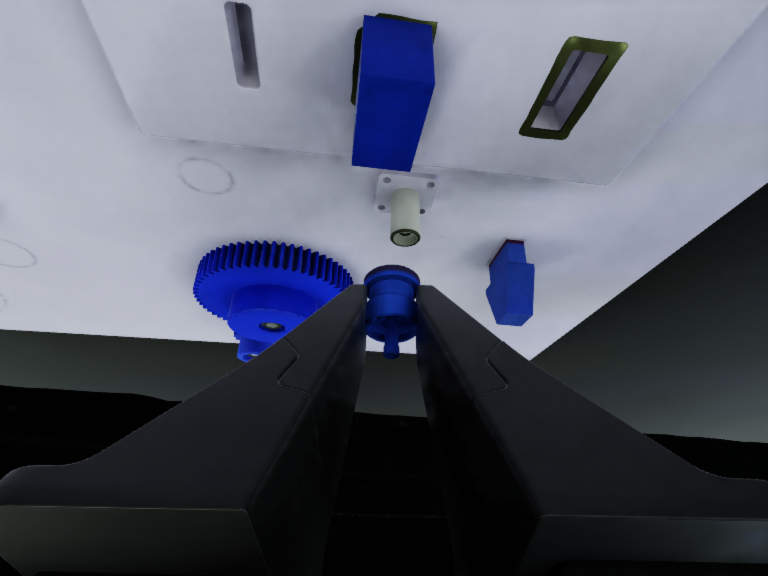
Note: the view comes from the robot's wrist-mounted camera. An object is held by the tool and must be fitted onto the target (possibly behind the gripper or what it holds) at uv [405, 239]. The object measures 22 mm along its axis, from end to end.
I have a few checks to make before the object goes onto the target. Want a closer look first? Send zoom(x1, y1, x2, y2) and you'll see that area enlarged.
zoom(270, 200, 510, 440)
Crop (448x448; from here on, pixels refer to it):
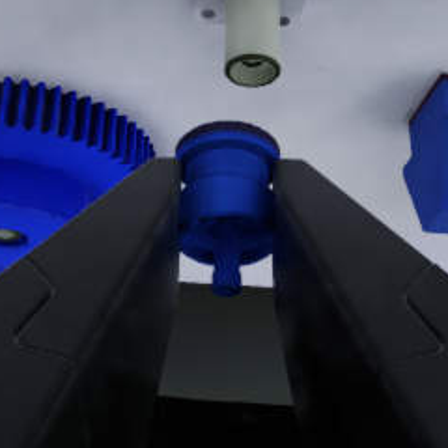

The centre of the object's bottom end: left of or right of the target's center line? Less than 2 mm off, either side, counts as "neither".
Left

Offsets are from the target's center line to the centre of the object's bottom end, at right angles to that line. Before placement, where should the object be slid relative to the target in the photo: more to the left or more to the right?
It should be slid more to the right.

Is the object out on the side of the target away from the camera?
No

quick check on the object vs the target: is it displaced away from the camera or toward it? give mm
toward the camera, 2.1 mm

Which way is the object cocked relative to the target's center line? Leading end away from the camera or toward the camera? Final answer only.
Away
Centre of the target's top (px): (252, 73)
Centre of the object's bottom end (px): (227, 150)
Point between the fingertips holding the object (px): (237, 179)
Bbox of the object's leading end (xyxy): [175, 117, 279, 181]
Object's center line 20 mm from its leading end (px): (226, 275)
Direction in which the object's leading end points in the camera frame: [0.02, -0.79, 0.61]
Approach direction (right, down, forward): [0.01, -0.89, 0.46]

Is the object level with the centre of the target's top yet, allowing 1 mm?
No
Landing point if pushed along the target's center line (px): (228, 65)
